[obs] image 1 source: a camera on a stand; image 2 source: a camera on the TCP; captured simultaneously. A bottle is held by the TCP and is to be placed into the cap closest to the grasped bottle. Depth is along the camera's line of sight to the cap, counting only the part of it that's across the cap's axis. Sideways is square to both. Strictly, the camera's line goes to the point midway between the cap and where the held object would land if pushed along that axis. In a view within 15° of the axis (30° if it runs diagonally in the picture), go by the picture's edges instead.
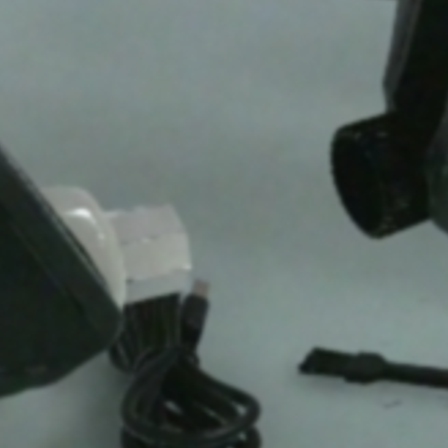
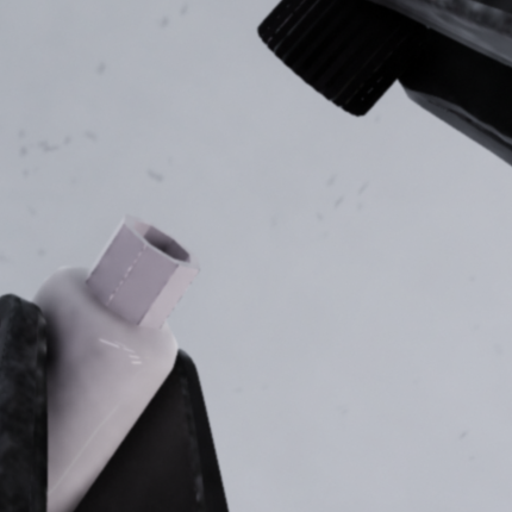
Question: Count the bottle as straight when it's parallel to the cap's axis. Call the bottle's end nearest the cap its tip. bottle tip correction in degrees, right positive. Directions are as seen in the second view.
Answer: 8
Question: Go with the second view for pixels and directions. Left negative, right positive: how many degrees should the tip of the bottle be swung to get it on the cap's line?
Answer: 8°
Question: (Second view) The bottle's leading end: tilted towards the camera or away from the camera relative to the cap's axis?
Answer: away
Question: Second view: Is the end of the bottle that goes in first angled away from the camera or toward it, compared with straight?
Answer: away
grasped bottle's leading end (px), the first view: x=169, y=246
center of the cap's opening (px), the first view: x=357, y=184
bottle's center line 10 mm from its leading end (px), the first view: x=97, y=261
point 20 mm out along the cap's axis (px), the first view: x=223, y=230
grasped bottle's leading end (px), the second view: x=162, y=241
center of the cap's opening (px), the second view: x=308, y=73
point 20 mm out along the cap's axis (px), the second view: x=198, y=195
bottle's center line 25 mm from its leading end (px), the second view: x=61, y=393
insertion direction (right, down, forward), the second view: [0.59, -0.73, -0.34]
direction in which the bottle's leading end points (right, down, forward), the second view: [0.51, -0.83, -0.21]
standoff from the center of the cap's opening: 27.7 mm
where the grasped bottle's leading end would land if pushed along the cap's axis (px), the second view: x=310, y=75
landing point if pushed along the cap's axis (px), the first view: x=358, y=181
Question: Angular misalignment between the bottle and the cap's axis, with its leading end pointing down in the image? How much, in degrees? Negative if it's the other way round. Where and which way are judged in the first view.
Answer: +6
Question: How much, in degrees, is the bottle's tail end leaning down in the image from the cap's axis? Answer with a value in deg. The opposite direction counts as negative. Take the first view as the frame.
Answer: -6
